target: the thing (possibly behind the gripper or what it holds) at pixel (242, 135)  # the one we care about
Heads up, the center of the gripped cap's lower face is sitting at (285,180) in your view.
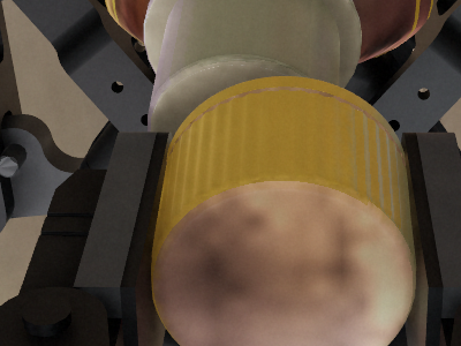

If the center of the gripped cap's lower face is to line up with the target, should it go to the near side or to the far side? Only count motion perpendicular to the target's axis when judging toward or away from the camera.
near side

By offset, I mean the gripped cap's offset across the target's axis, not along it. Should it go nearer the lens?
Yes

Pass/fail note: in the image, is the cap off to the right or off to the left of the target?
Off to the right

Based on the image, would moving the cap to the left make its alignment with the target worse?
No

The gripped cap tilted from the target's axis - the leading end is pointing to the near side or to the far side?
far side
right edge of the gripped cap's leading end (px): (407,189)
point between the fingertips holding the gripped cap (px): (286,217)
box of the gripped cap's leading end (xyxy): [164, 75, 408, 277]
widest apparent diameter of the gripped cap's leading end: 244 px
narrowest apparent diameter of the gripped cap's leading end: 201 px
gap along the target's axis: 5 mm
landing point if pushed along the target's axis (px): (287,153)
